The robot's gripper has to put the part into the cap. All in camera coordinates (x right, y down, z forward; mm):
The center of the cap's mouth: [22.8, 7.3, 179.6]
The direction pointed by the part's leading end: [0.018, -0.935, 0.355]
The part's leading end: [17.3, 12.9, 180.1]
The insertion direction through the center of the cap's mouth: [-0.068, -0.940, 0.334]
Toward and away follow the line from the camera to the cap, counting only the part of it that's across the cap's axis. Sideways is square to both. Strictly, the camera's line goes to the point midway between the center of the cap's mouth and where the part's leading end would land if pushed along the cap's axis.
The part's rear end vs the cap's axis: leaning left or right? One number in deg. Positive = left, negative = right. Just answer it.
5

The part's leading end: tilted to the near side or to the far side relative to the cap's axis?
Far side

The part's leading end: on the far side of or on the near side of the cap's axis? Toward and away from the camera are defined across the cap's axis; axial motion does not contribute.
Far side

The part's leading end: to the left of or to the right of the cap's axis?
Left
